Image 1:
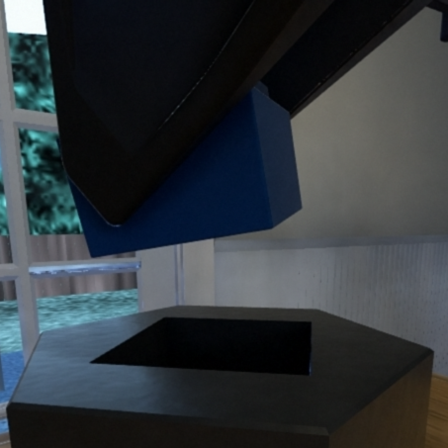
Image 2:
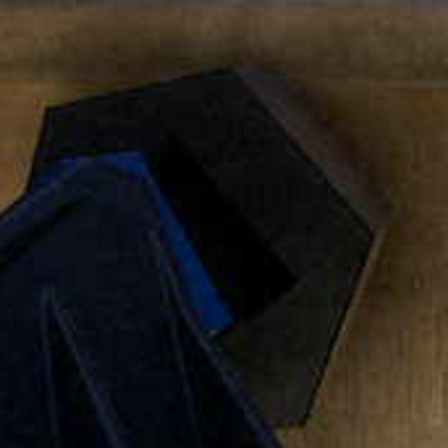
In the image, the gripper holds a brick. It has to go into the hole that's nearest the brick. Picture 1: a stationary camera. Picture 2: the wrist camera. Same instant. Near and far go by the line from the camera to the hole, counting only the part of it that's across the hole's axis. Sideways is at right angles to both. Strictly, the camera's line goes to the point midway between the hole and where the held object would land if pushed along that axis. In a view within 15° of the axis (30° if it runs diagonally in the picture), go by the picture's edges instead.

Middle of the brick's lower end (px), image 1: (208, 230)
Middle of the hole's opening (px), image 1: (219, 338)
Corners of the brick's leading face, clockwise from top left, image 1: (90, 258), (170, 231), (302, 208), (272, 229)
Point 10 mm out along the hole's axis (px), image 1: (218, 289)
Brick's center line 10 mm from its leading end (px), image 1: (197, 177)
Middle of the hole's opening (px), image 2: (168, 263)
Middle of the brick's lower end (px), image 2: (120, 278)
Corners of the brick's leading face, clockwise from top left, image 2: (23, 242), (139, 150), (234, 321), (101, 398)
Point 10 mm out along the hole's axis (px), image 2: (148, 276)
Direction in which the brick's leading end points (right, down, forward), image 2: [0.56, -0.10, 0.82]
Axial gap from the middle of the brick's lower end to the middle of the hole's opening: 21 mm
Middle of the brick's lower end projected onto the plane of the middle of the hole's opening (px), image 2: (166, 250)
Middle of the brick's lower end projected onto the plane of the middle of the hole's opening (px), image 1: (210, 336)
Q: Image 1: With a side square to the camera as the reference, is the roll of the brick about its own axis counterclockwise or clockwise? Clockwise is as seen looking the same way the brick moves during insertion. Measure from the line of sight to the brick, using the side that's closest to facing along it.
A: Clockwise
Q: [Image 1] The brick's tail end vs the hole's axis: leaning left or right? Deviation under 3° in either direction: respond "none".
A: Left
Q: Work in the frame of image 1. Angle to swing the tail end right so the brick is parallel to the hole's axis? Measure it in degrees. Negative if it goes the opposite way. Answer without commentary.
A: 11
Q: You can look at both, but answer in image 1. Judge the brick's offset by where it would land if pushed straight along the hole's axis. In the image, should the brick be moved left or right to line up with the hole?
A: Right
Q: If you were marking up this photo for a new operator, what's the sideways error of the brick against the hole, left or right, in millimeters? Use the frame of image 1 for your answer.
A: Left, 2 mm
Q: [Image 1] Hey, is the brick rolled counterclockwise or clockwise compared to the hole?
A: Clockwise
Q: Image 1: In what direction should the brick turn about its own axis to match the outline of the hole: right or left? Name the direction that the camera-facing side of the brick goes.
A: Right
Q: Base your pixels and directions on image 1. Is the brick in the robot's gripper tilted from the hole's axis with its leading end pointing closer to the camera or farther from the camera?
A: Farther
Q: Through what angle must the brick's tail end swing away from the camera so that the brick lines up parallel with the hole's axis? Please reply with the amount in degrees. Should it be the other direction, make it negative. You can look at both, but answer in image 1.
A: 4
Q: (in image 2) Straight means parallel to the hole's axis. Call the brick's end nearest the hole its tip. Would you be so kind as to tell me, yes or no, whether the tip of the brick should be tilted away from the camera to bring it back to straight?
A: Yes
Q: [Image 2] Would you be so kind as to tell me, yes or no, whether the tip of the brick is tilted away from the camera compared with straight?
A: No
